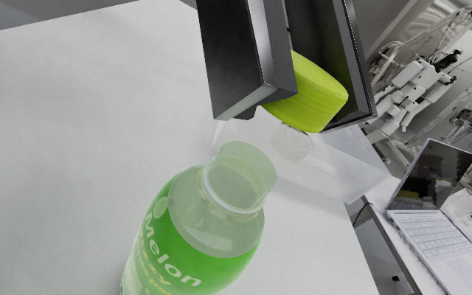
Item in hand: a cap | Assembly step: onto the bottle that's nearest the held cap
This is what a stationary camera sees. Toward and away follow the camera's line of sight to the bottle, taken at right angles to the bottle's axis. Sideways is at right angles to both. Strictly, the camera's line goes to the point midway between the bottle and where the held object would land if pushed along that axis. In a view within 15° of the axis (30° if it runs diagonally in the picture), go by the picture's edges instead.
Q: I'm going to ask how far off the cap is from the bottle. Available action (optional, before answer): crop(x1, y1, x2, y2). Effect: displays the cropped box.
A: crop(170, 20, 370, 220)
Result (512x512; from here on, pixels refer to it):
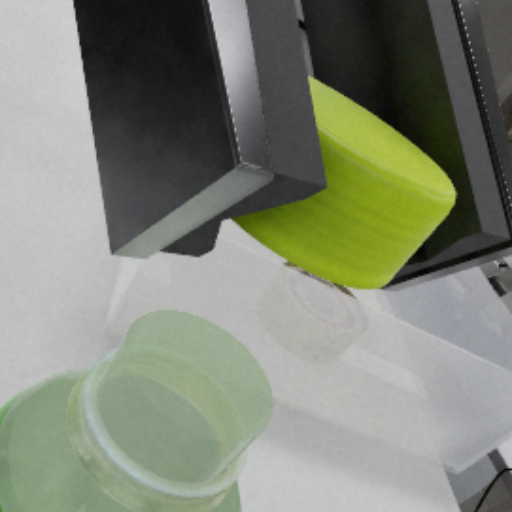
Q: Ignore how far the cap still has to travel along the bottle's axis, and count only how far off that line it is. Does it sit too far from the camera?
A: Yes.
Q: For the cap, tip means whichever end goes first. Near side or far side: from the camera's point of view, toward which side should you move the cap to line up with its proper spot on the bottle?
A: Near side
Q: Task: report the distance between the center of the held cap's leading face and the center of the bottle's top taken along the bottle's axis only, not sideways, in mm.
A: 27
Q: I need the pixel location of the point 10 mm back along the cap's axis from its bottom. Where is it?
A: [340, 143]
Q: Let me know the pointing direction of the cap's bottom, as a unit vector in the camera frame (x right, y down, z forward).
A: [-0.44, 0.69, 0.58]
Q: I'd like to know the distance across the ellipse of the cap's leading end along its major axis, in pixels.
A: 235
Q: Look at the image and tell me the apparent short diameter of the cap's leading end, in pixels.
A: 78
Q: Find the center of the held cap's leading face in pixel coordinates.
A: [293, 210]
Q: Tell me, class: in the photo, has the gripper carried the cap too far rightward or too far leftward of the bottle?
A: It has carried it too far leftward.
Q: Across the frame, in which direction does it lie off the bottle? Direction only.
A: left
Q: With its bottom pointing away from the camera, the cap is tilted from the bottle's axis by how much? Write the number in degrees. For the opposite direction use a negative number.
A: -1
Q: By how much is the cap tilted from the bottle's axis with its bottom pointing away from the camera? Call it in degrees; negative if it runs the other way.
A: -1
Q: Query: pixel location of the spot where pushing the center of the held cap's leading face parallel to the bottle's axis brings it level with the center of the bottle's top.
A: [198, 343]
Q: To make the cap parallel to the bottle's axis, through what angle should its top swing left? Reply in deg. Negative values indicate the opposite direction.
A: 0
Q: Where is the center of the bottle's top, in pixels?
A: [201, 369]
